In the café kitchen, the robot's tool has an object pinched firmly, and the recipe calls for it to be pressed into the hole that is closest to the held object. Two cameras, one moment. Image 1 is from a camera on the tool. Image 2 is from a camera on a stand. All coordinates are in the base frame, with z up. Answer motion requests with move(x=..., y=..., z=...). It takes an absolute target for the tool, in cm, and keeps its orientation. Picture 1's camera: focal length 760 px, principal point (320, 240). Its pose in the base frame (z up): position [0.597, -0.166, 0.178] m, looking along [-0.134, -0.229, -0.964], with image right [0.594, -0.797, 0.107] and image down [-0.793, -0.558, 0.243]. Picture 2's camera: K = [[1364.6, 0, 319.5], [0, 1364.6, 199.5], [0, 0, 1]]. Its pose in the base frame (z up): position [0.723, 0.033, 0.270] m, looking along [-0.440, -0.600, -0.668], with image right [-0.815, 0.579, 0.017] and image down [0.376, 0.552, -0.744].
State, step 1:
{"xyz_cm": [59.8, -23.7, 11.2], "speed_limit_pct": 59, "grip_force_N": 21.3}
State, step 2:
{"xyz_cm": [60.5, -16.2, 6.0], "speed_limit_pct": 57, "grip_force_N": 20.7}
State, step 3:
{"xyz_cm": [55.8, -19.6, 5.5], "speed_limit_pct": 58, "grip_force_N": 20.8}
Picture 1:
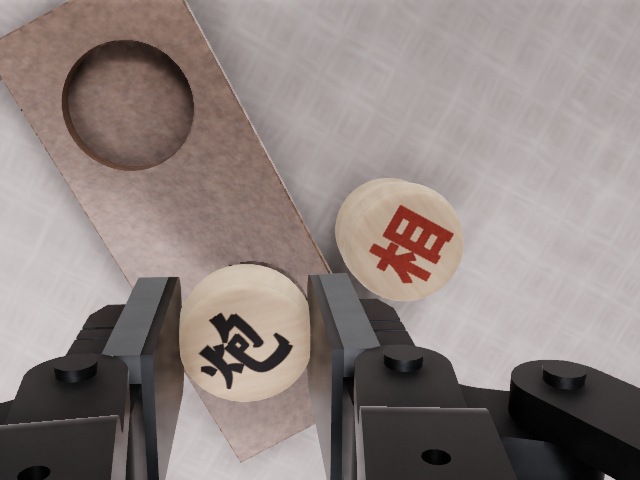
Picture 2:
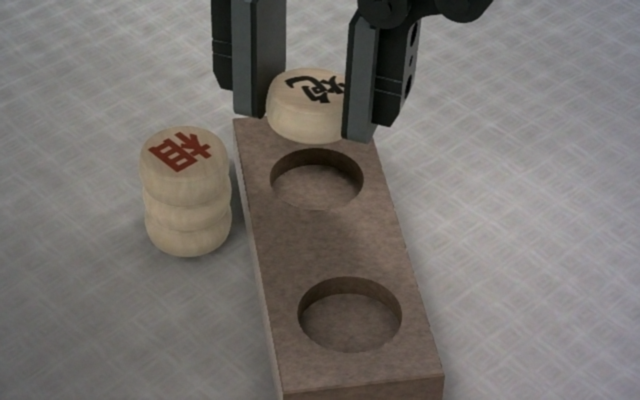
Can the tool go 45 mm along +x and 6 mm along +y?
move(x=60.3, y=-19.0, z=5.5)
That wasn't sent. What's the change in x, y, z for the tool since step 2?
[-4.7, -3.4, -0.5]
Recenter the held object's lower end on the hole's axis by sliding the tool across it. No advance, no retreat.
move(x=55.1, y=-20.3, z=5.5)
